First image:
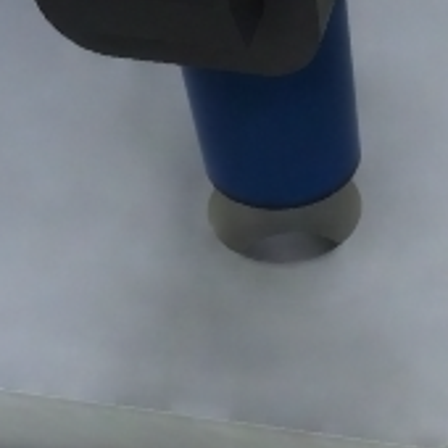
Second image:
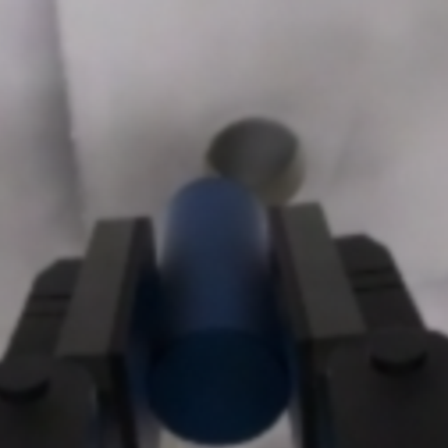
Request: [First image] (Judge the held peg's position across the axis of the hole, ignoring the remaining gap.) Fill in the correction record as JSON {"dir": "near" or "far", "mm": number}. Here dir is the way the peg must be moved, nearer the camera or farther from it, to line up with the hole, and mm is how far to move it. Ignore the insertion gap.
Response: {"dir": "far", "mm": 8.0}
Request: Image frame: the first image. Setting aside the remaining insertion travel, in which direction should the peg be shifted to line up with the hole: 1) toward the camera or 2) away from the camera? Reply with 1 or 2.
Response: 2
